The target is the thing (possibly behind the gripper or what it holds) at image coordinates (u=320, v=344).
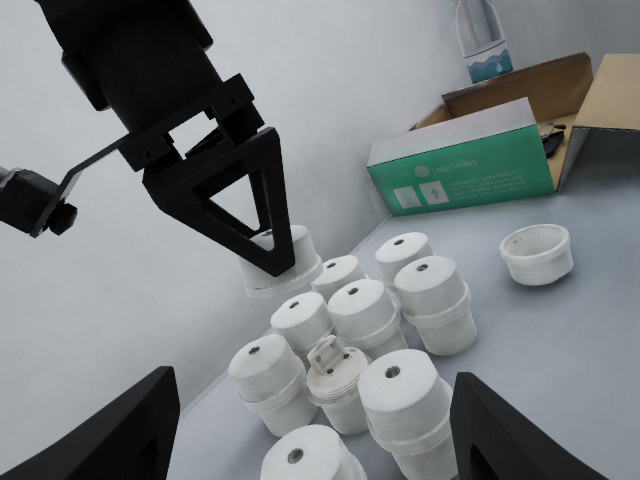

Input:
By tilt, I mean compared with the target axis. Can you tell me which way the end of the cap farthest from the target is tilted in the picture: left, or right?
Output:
Right
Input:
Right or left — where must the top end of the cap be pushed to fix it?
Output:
It must be pushed to the left.
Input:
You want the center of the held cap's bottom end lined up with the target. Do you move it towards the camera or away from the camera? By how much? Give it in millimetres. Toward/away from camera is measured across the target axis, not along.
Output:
Towards, 2.1 mm
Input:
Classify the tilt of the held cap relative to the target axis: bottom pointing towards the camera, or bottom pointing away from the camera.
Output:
Towards
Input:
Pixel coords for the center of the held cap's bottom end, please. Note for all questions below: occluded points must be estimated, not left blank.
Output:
[285, 278]
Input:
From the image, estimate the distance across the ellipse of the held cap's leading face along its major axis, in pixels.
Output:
81 px
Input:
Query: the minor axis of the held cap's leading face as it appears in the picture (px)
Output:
28 px
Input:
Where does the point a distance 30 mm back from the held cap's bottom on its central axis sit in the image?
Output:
[269, 235]
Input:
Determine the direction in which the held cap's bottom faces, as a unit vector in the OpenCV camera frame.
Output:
[0.29, 0.91, 0.29]
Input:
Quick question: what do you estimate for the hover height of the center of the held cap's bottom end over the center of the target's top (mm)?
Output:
52.1 mm
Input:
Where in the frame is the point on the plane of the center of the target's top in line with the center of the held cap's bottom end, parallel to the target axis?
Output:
[319, 343]
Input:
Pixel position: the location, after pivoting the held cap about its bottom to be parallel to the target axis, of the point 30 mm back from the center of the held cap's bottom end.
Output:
[263, 238]
